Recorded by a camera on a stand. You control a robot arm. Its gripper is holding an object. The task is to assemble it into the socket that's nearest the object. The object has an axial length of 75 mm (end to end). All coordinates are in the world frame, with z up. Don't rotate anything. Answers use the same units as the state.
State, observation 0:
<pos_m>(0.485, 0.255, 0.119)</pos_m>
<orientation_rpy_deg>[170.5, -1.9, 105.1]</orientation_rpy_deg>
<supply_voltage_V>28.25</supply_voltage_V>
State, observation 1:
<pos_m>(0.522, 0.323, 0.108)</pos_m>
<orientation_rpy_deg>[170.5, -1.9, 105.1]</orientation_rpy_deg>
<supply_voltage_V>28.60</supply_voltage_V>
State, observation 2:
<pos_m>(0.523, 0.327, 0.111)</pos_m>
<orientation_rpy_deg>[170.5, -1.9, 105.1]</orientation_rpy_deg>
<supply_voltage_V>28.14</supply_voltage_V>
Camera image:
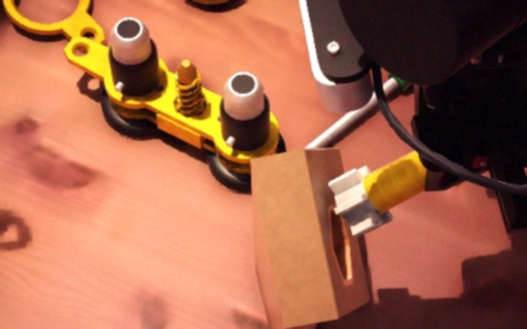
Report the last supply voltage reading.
28.14 V
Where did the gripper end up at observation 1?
(0.522, 0.323, 0.108)
